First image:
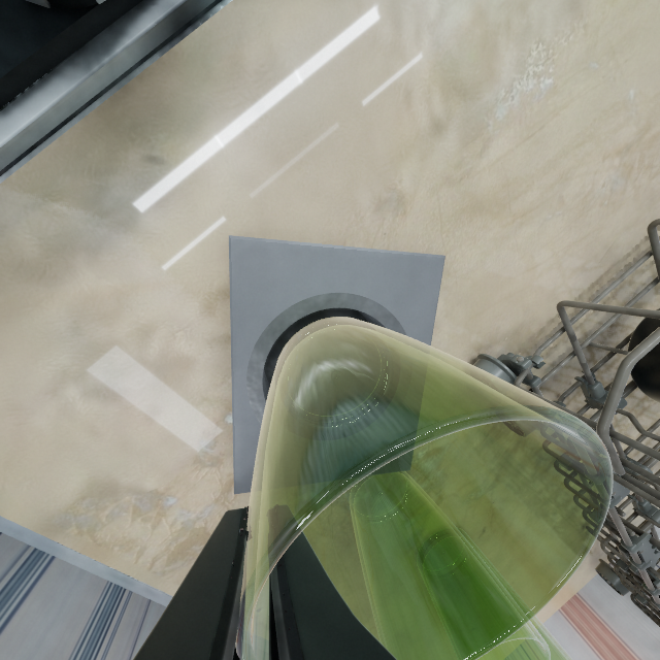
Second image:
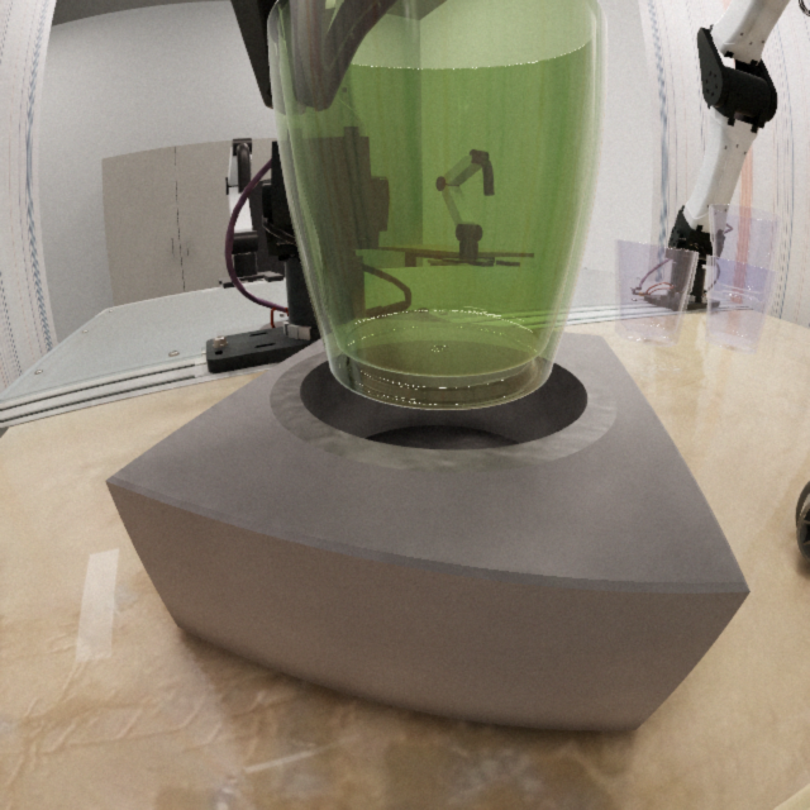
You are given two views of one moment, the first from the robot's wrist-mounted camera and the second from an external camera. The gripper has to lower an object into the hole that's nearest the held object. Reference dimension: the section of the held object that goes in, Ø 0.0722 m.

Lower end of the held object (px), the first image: (334, 372)
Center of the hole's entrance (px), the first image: (335, 378)
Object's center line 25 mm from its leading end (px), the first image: (349, 398)
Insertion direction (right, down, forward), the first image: [-0.24, -0.24, 0.94]
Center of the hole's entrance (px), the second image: (444, 377)
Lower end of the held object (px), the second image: (440, 359)
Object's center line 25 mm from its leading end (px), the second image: (441, 271)
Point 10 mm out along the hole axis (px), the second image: (445, 342)
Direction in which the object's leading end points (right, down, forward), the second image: [0.01, 0.88, 0.48]
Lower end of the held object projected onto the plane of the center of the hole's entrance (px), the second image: (440, 371)
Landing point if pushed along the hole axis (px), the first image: (332, 369)

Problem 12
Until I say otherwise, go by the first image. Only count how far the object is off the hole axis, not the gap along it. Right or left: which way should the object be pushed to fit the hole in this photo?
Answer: It should be pushed to the right.

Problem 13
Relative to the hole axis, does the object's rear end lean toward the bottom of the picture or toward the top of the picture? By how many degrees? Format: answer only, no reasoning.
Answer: 5° down

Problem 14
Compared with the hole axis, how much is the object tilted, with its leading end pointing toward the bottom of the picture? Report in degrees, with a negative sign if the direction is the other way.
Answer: -5

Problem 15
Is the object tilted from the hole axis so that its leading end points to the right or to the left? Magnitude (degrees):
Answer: 1° left

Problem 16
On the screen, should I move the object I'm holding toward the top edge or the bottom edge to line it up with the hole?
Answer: bottom

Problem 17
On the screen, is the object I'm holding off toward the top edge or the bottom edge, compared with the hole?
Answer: top

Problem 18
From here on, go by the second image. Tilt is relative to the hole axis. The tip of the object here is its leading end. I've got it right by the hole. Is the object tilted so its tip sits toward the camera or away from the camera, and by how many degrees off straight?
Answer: Tip away from the camera, 5°

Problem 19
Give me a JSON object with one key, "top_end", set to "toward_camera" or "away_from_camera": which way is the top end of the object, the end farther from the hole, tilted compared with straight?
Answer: {"top_end": "toward_camera"}

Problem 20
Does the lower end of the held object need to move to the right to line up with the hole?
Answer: Yes
